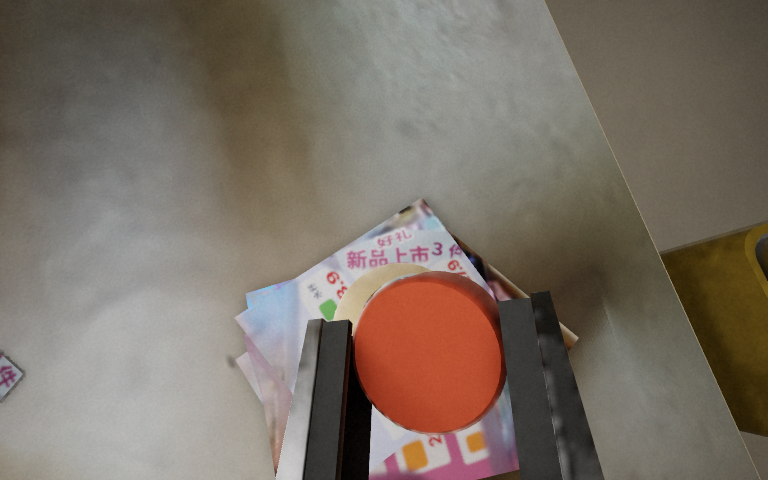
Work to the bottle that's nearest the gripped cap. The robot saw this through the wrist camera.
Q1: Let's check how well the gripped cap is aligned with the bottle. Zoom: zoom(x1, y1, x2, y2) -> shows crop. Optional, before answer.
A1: zoom(260, 190, 530, 460)
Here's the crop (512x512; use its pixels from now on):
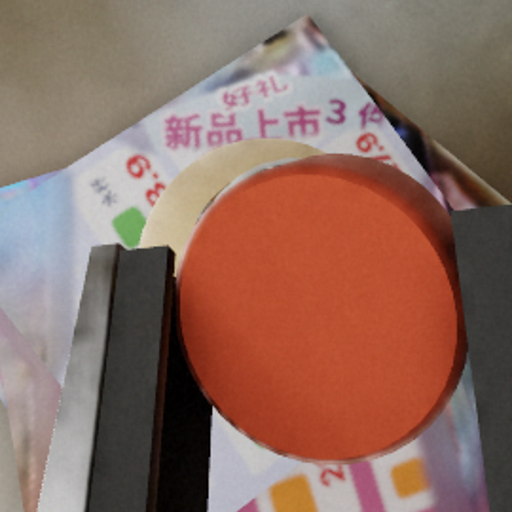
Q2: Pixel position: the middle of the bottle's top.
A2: (300, 262)
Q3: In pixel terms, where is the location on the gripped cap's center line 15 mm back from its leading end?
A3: (318, 306)
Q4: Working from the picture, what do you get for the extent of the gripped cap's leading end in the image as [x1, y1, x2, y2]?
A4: [217, 153, 473, 412]
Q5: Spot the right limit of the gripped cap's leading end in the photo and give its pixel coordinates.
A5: (474, 295)
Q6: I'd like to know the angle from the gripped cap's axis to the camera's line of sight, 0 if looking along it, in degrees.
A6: 17
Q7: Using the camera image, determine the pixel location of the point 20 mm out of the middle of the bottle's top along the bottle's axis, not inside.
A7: (322, 258)
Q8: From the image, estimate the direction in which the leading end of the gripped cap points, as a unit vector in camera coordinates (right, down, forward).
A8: [0.31, 0.00, 0.95]
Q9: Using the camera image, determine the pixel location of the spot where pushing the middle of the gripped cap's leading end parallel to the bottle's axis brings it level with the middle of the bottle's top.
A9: (325, 282)
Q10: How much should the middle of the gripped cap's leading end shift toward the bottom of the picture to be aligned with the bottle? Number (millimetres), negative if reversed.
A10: -3.3
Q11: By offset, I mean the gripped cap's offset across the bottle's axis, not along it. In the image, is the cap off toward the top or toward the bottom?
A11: Bottom
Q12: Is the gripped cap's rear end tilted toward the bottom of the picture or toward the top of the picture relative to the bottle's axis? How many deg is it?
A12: 13° down
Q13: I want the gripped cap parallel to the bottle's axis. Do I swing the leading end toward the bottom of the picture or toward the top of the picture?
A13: down
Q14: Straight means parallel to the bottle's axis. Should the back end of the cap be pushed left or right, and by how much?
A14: Right, 23°
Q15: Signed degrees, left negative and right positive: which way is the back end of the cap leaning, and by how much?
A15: -23°
